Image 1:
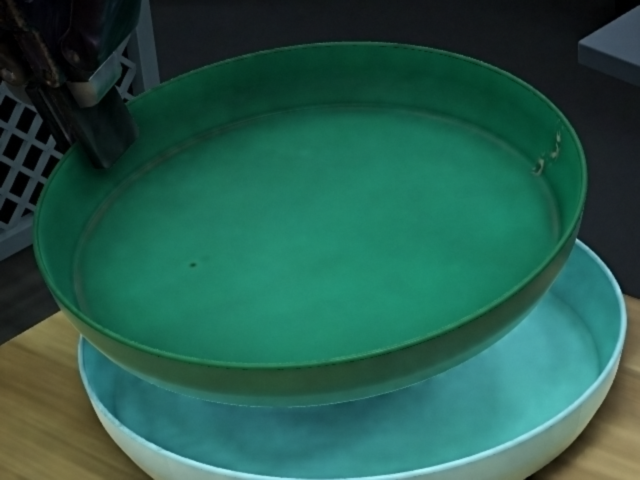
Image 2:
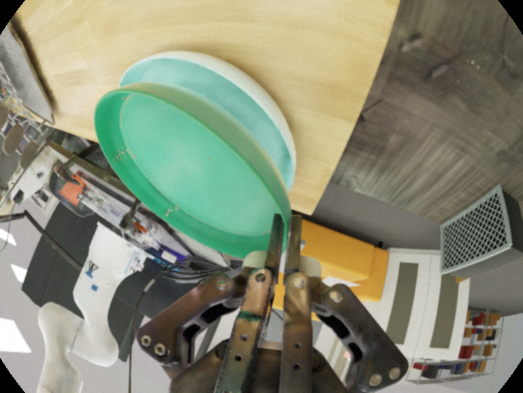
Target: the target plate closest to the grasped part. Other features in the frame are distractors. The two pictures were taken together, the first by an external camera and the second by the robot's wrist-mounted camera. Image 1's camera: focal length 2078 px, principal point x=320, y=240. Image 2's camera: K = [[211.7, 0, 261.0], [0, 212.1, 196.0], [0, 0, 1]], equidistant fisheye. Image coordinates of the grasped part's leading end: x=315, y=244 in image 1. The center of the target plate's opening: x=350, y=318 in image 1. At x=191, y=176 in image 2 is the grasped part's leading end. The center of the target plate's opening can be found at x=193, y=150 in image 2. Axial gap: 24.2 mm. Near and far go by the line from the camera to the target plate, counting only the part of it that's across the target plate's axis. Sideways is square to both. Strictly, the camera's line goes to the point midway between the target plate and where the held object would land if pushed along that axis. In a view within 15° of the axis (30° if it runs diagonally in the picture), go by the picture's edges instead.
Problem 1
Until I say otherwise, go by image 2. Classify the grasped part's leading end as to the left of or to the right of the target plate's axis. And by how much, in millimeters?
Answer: 11 mm right
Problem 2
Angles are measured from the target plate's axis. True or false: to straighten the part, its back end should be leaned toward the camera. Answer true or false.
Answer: false
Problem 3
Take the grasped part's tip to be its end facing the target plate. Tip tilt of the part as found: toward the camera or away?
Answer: As found, the tip is tilted 3.6° away from the camera.
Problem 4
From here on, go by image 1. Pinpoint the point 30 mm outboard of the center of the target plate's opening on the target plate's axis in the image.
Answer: x=343, y=241
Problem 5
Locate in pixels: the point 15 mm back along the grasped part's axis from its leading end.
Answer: x=310, y=208
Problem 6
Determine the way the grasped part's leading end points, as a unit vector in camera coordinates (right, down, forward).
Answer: [0.12, 0.80, 0.58]
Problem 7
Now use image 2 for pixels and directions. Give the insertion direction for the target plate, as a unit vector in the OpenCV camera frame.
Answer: [0.36, -0.82, 0.45]
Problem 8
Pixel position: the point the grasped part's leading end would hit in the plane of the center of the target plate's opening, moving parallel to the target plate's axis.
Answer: x=205, y=154
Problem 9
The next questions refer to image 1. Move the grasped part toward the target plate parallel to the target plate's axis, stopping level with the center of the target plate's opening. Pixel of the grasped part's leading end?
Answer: x=321, y=306
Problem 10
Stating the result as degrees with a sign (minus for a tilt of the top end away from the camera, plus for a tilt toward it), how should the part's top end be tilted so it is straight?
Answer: -6.4°
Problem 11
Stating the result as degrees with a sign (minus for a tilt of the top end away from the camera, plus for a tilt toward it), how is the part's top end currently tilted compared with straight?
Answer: +6.4°
